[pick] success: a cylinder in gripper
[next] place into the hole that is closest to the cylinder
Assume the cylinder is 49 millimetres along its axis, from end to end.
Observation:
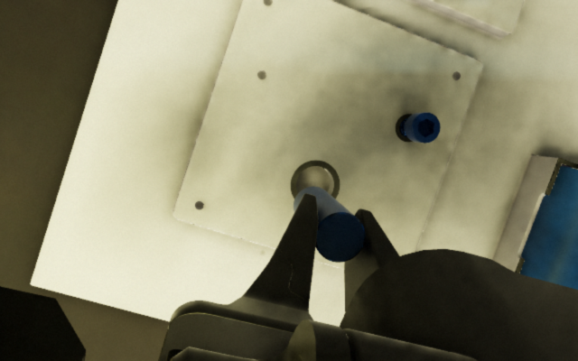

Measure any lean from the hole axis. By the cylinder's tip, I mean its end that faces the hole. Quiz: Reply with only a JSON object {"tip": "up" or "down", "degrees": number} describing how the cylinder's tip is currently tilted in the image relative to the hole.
{"tip": "up", "degrees": 2}

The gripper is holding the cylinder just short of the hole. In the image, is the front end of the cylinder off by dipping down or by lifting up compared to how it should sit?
up

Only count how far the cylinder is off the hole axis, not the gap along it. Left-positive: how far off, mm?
4.4 mm

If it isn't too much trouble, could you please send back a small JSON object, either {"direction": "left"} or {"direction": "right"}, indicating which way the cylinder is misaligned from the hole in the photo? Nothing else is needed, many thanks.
{"direction": "left"}

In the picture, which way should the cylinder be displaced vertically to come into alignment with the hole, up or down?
Up

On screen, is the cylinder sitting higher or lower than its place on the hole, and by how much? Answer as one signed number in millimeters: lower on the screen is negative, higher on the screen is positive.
-6.1 mm

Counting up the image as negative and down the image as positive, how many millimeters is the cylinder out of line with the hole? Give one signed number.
+6.1 mm
